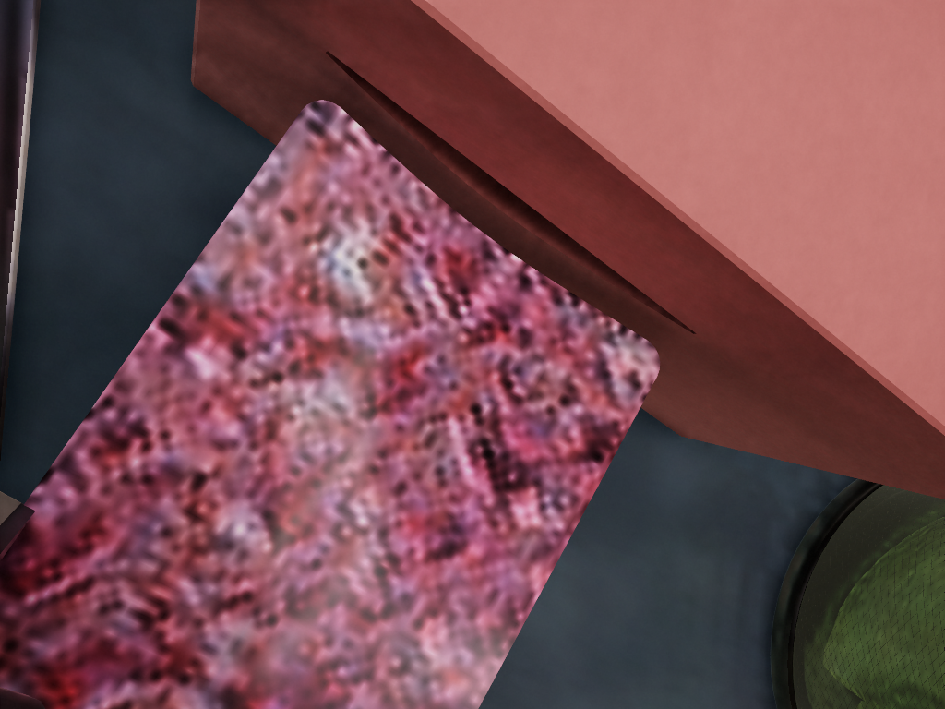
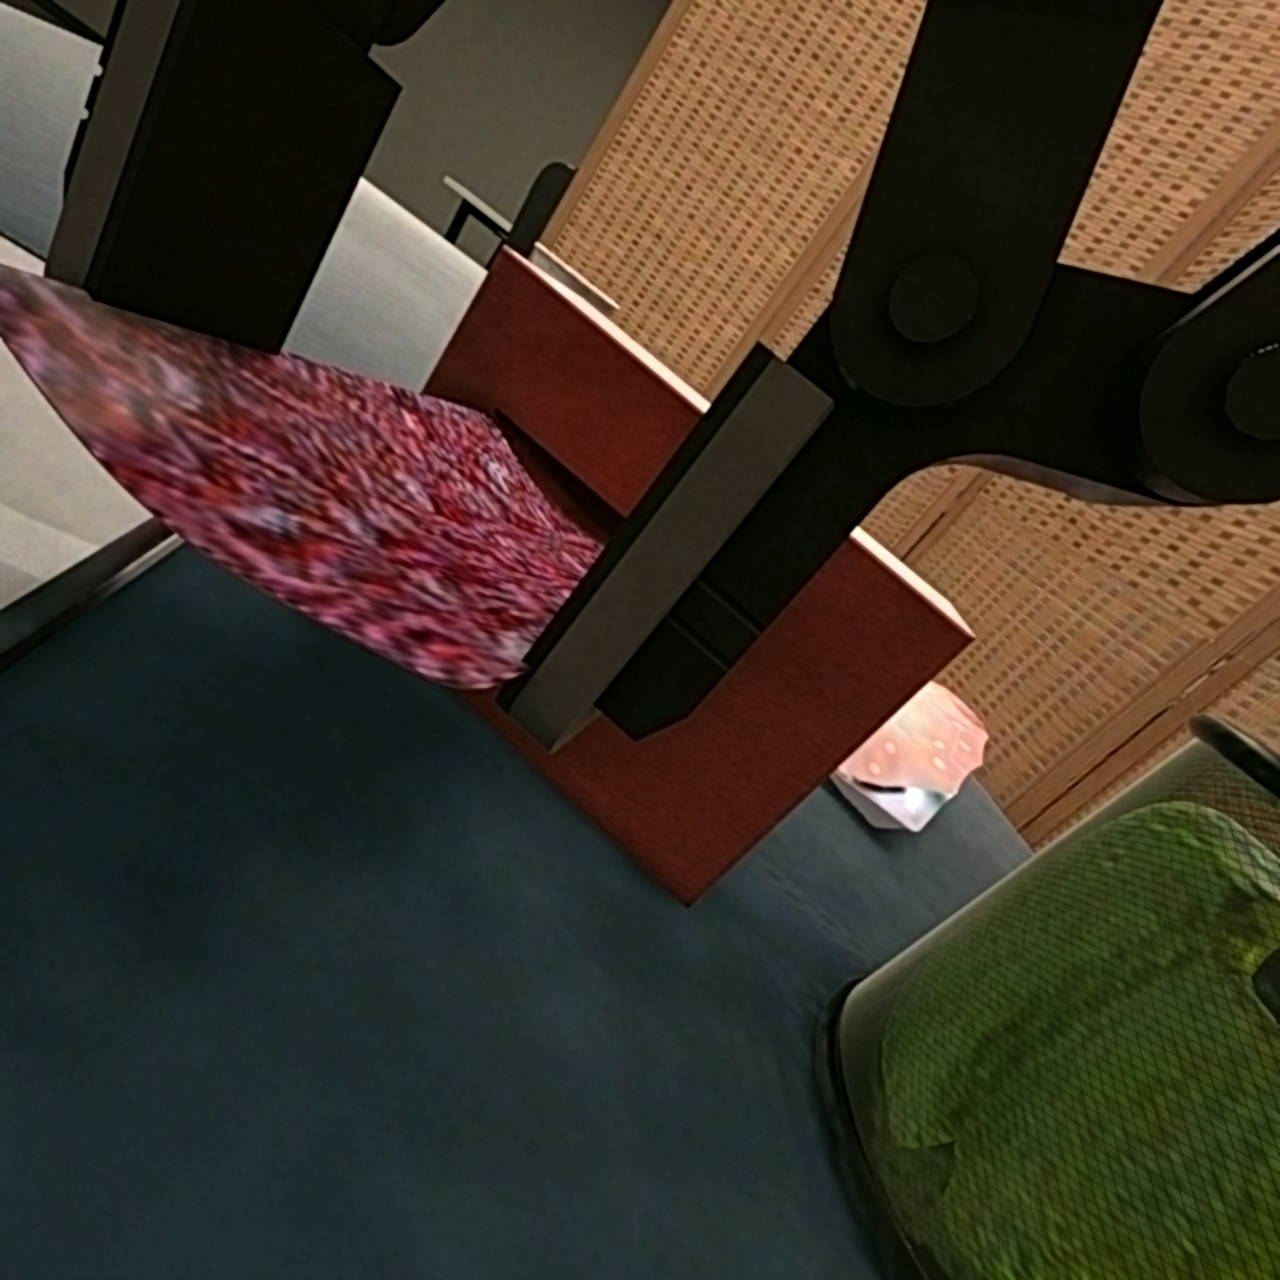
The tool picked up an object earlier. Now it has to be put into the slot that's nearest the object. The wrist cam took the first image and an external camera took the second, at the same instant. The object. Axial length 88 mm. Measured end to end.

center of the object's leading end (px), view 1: (496, 232)
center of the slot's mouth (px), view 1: (513, 207)
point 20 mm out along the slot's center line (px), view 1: (428, 339)
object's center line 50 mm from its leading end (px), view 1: (279, 586)
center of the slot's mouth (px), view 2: (588, 514)
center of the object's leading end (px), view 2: (580, 516)
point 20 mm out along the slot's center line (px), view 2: (545, 518)
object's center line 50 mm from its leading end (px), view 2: (445, 507)
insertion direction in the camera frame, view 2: [0.31, -0.21, 0.93]
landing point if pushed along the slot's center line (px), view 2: (588, 515)
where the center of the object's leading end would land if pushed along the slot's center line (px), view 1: (512, 207)

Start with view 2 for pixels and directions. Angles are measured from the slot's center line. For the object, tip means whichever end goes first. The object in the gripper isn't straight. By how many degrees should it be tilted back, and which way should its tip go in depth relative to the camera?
3.0°, tip toward the camera

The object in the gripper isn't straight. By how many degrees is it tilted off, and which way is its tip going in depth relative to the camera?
3.0°, tip away from the camera

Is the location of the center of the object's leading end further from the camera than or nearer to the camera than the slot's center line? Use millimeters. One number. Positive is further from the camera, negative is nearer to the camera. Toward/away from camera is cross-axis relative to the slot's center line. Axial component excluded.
0

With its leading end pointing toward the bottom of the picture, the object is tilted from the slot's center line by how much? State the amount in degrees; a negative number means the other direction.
3.2

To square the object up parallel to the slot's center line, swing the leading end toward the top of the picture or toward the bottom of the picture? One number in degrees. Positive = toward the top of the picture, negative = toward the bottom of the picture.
3.2

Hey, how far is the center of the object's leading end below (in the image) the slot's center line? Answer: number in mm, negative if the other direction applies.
0
